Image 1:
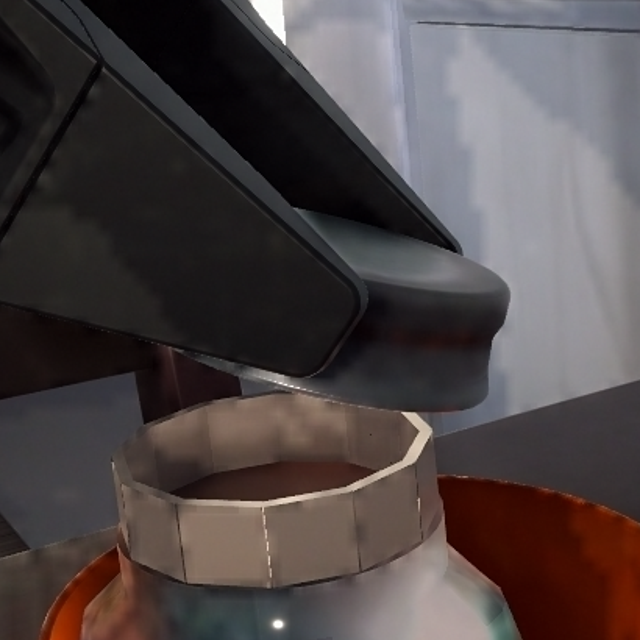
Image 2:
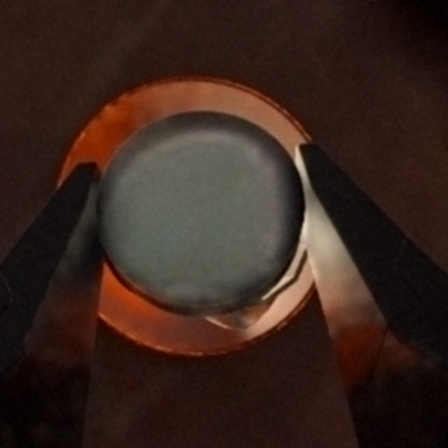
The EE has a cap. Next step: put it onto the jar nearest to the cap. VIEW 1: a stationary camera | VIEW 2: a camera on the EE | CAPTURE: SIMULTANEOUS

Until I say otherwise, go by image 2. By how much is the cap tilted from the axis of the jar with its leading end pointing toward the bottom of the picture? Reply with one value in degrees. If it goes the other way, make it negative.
17

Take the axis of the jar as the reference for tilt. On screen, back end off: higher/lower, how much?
Higher, 17°

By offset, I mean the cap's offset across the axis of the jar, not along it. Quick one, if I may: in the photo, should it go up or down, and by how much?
Down, 1.8 mm

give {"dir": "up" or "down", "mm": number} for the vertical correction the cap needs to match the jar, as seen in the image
{"dir": "down", "mm": 1.8}

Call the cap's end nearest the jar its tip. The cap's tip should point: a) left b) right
a

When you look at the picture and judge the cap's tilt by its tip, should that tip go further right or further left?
The tip should go further left.
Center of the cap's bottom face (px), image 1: [306, 348]
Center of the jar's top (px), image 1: [269, 442]
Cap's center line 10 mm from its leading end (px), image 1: [326, 265]
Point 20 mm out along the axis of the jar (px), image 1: [249, 270]
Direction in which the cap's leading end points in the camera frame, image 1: [-0.21, 0.96, 0.18]
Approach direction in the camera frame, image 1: [0.13, 0.97, 0.21]
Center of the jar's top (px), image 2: [238, 232]
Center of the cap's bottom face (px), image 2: [202, 222]
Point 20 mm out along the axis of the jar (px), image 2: [258, 226]
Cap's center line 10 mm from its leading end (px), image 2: [200, 204]
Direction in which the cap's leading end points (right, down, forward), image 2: [0.08, 0.57, 0.82]
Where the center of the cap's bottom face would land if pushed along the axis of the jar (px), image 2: [197, 225]
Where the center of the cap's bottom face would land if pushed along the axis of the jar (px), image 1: [313, 414]
